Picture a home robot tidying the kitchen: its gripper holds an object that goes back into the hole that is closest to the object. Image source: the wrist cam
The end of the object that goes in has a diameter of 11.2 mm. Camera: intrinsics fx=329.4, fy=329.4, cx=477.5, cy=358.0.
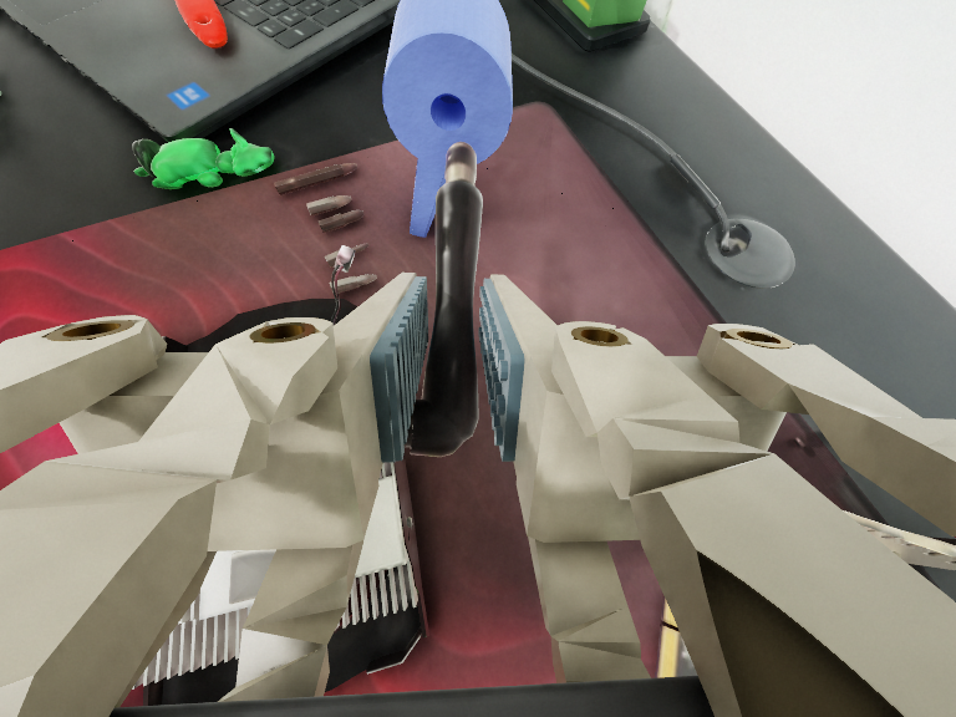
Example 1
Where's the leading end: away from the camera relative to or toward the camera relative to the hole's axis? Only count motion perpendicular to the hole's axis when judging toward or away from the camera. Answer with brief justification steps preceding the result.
Leading end at (461, 153), hole at (448, 113)
Gap along the axis ≈ 24.3 mm
Pushed straight in, it lands at (463, 109)
Its miss has a component of 5.2 px toward the camera
Scale that way ≈ 2.62 px/mm
Offset = 5.2 / 2.62 = 2.0 mm
Final answer: toward
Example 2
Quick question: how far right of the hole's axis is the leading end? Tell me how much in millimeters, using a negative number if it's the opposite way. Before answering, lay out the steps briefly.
Leading end at (461, 153), hole at (448, 113)
Gap along the axis ≈ 24.3 mm
Pushed straight in, it lands at (463, 109)
Its miss has a component of 15.2 px right
Scale that way ≈ 2.53 px/mm
Offset = 15.2 / 2.53 = 6.0 mm
Final answer: 6.0
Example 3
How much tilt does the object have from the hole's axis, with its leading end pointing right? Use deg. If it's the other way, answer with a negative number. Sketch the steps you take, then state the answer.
Leading end at (461, 153)
50 mm back along its center line: (455, 263)
If it were straight, that would be at (456, 266)
The difference has a component of 1.7 px left
At about 3.17 px/mm, that's 1.7 / 3.17 = 0.5 mm
Its rear end leans asin(0.5 / 50) = 1° that way, so its leading end points right
Final answer: 1
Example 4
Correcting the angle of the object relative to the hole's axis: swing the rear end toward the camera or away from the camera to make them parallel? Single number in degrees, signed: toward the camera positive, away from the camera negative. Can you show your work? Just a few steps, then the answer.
If it were straight, the object would be seen about 38° from end-on
It's seen about 36° from end-on
Its rear end leans 38 - 36 = 2° toward the camera, so its leading end points away from the camera
Final answer: -2
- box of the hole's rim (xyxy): [430, 93, 466, 130]
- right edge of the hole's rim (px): (466, 115)
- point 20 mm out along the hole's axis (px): (445, 148)
